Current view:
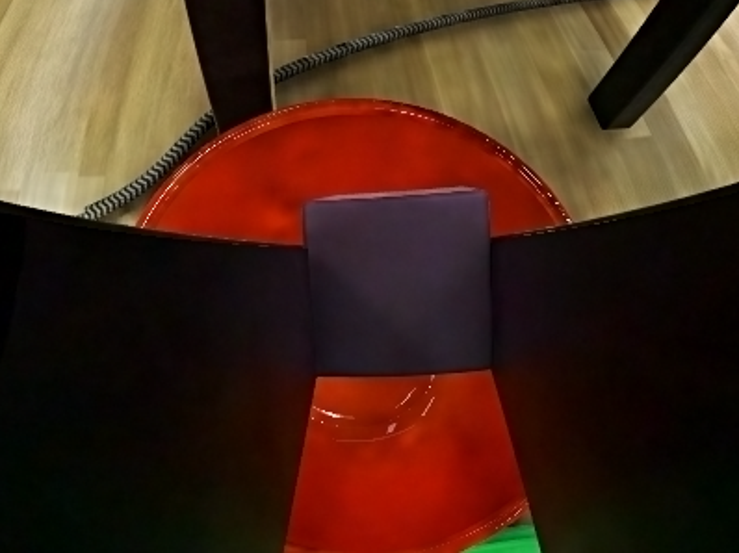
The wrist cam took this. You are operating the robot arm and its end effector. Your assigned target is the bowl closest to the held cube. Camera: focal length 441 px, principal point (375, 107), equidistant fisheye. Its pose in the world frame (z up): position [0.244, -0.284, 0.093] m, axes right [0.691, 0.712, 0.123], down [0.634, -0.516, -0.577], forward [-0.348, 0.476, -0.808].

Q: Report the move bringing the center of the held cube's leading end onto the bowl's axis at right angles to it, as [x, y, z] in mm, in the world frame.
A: [4.0, -10.6, 0.0]
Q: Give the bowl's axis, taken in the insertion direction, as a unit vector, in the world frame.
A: [0.00, 0.00, -1.00]
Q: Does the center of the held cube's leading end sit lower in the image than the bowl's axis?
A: no
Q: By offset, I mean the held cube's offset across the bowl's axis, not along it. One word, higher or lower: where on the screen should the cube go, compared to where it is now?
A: lower
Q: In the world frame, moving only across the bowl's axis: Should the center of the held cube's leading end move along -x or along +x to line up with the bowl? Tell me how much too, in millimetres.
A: +x, 4.0 mm
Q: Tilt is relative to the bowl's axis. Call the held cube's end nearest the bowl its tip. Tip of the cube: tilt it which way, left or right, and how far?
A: 11° to the left
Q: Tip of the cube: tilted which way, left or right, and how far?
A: 11° to the right
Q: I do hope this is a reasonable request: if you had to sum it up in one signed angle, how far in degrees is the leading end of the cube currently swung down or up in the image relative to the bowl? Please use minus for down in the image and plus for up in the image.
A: +26°
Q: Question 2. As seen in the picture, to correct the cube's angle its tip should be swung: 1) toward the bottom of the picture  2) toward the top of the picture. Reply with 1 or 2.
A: 1
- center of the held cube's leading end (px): (403, 258)
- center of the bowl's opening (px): (371, 318)
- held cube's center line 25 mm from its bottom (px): (398, 292)
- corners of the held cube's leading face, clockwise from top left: (333, 193), (467, 186), (472, 319), (340, 324)
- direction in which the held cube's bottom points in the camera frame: [0.09, 0.16, 0.98]
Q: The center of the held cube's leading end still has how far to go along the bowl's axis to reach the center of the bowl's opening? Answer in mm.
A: Unclear from nearly end-on: probably 1 to 12 mm. A look from the side would settle it.
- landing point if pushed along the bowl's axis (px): (395, 271)
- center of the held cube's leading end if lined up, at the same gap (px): (377, 311)
